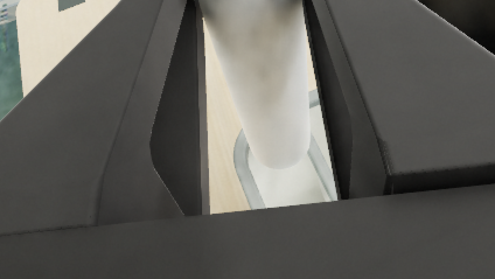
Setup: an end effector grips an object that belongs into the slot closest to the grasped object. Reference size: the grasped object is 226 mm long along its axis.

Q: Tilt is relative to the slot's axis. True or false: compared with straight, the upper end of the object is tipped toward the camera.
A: True
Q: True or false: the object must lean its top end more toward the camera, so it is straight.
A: False
